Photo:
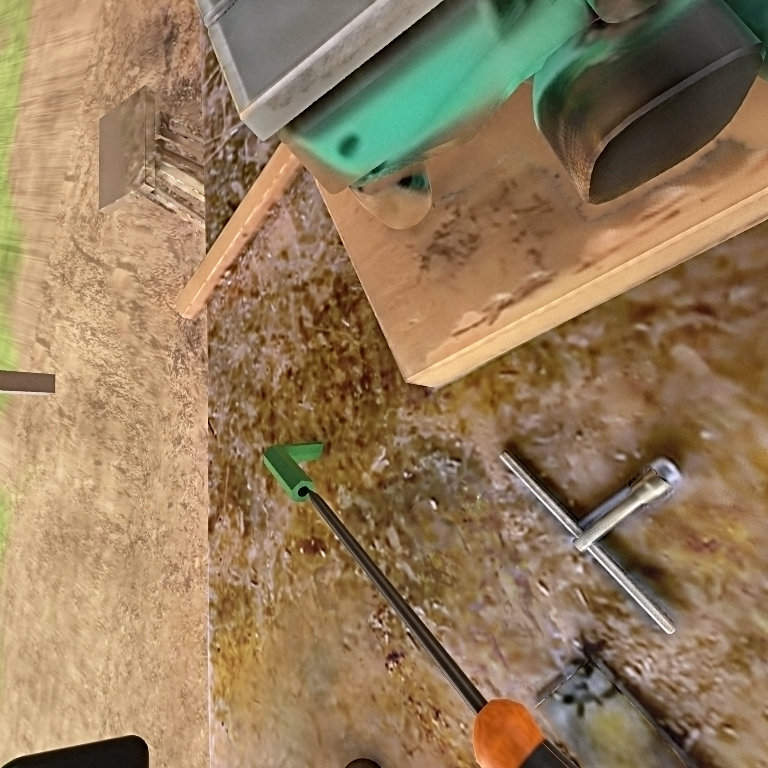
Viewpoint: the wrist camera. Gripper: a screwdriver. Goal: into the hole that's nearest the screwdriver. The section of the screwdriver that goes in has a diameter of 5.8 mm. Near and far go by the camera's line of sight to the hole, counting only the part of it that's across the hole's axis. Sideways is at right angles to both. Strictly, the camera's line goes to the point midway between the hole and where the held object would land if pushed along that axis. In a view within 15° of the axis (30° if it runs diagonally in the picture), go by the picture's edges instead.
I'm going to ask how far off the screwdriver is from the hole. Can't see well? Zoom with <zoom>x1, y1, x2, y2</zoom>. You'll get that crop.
<zoom>270, 440, 370, 540</zoom>
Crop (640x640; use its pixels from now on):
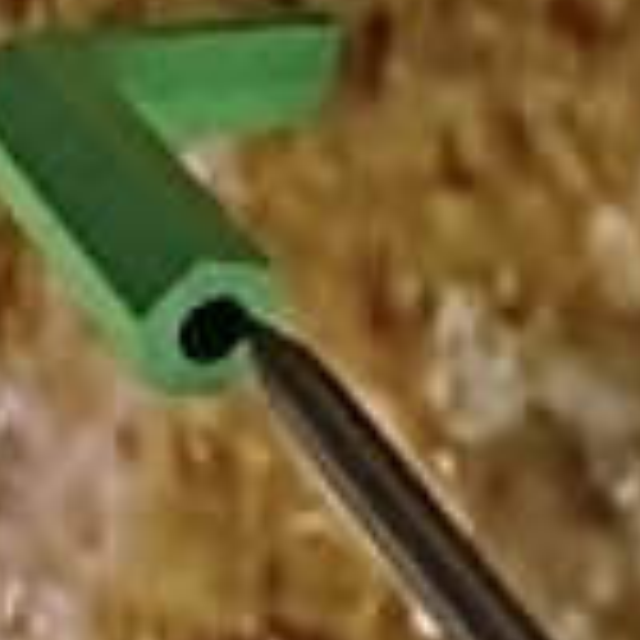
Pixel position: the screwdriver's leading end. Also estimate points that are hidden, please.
(245, 319)
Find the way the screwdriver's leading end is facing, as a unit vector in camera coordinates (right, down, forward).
[-0.59, -0.41, 0.70]
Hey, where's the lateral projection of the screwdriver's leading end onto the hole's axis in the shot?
(230, 351)
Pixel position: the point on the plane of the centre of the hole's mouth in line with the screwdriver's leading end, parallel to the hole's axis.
(228, 298)
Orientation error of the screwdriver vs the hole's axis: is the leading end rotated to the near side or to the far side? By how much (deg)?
8 degrees to the near side
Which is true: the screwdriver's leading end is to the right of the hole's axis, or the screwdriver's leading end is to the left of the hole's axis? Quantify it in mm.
2.6 mm right
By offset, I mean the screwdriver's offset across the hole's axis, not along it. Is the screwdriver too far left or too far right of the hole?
right
